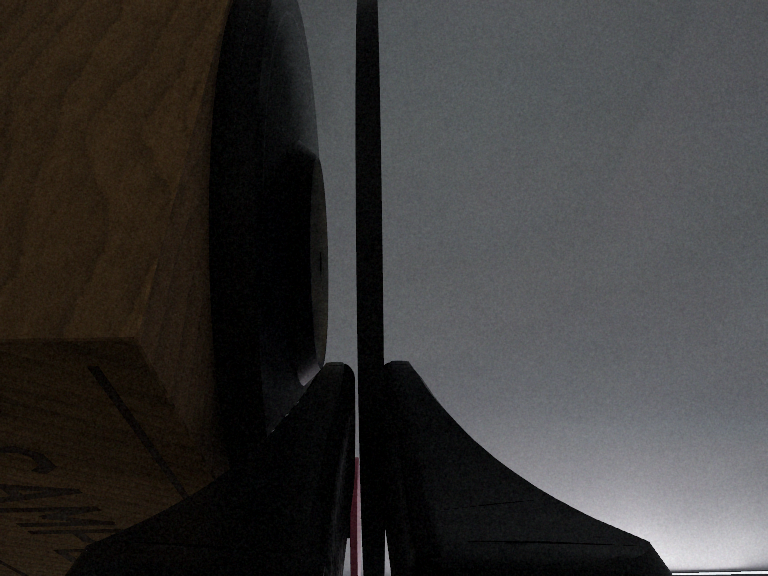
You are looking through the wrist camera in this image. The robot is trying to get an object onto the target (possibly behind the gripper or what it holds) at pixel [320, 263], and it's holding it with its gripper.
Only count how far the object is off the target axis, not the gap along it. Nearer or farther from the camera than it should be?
nearer
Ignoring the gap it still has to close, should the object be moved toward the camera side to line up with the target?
No
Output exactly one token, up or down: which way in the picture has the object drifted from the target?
down
